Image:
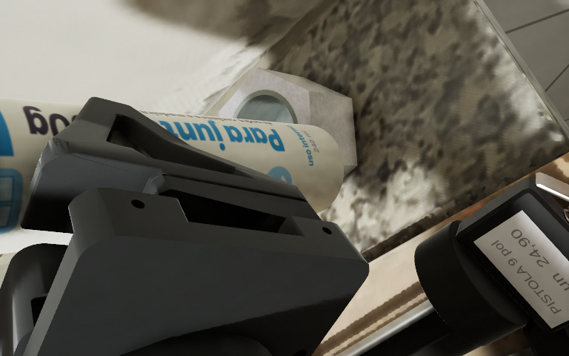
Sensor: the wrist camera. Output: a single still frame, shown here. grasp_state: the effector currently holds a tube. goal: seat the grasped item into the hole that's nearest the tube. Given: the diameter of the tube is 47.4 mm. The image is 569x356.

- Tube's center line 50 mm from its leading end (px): (240, 171)
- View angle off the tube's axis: 37°
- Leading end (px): (306, 170)
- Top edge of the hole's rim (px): (263, 94)
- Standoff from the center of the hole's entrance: 12 mm
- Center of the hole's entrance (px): (262, 136)
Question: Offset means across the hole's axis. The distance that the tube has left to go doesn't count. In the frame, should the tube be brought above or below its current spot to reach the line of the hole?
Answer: Above
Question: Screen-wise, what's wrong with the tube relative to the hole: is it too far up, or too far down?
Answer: It's too far down on the screen.
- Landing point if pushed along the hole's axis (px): (319, 169)
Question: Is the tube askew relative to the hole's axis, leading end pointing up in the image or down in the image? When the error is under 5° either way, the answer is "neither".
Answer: neither
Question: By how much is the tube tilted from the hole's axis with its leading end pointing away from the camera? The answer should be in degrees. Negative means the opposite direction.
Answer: 0
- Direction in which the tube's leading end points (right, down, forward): [0.63, -0.02, 0.78]
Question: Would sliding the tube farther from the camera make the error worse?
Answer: No
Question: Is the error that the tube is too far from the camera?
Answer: No
